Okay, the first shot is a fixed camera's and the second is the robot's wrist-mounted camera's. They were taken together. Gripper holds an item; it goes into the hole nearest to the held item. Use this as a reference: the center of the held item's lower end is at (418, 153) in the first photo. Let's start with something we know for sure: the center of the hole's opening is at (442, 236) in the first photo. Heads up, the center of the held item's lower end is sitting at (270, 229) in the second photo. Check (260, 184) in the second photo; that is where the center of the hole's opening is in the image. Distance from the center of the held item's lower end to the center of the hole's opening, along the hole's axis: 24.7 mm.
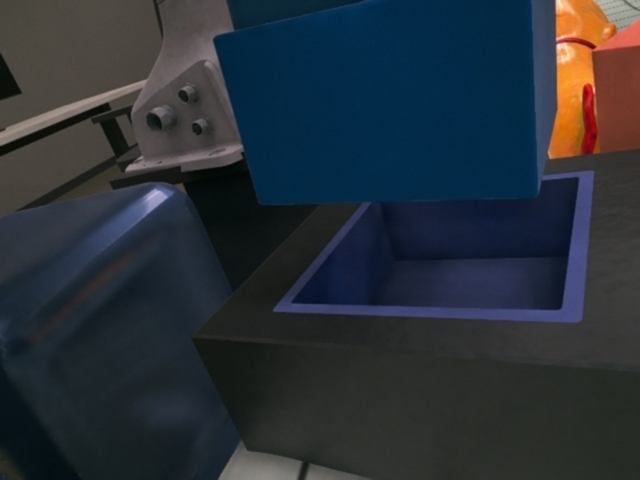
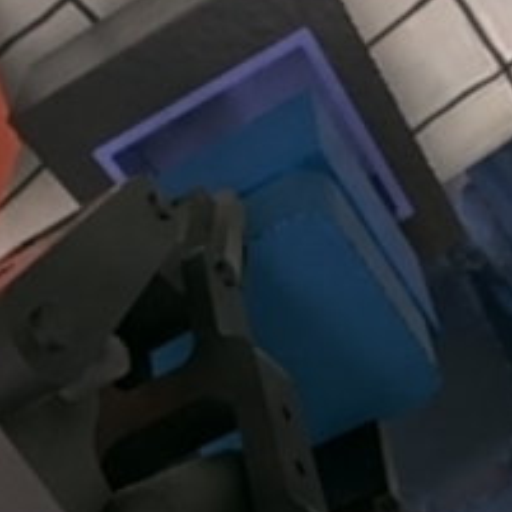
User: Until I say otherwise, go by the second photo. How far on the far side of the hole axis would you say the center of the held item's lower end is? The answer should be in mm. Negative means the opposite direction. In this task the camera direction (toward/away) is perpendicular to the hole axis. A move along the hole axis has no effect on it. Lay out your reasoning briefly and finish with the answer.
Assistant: The second photo: leading end at (270, 229), hole at (260, 184)
The first photo: leading end at (418, 153), hole at (442, 236)
Let g be the gap along the axis, d the offset away from the second photo's camera, and s the offset to the right in the second photo
s ≈ 0.9 mm
In the second photo it looks 13.0 mm out along the axis: 0.5 g + 0.87 d = 13.0
In the first photo it looks 21.9 mm out along the axis: 0.89 g + 0.31 d - 0.33 s = 21.9
Solving: g = 24.7 mm, d = 0.8 mm
Answer: +0.8
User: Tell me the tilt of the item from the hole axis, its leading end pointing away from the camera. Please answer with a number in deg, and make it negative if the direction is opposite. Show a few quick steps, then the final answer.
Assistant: Leading end at (270, 229)
50 mm back along its center line: (274, 339)
If it were straight, that would be at (289, 346)
The difference has a component of 9.1 px nearer to the camera
At about 3.3 px/mm, that's 9.1 / 3.3 = 2.8 mm
Its rear end leans asin(2.8 / 50) = 3° that way, so its leading end points further from the camera
Answer: +3
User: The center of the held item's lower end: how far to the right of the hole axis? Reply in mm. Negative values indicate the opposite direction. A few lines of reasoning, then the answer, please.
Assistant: Leading end at (270, 229), hole at (260, 184)
Gap along the axis ≈ 24.7 mm
Pushed straight in, it lands at (263, 185)
Its miss has a component of 2.9 px to the right
Scale that way ≈ 3.29 px/mm
Offset = 2.9 / 3.29 = 0.9 mm
Answer: +0.9
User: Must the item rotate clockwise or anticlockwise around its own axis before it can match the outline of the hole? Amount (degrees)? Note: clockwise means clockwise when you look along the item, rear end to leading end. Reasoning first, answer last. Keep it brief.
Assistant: Across its leading end, its midline runs from (180, 278) to (366, 177)
Matched to the hole, that would run from (179, 276) to (368, 179)
So it's rolled about 2° anticlockwise
Answer: clockwise, 2 deg
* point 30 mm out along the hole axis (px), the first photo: (418, 132)
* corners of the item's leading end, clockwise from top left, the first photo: (257, 205), (353, 129), (557, 109), (538, 198)
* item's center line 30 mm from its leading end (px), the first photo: (401, 29)
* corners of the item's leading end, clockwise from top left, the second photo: (115, 199), (309, 86), (417, 257), (238, 348)
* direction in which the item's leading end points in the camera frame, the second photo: [-0.03, -0.52, 0.85]
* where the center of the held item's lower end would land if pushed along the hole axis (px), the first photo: (438, 237)
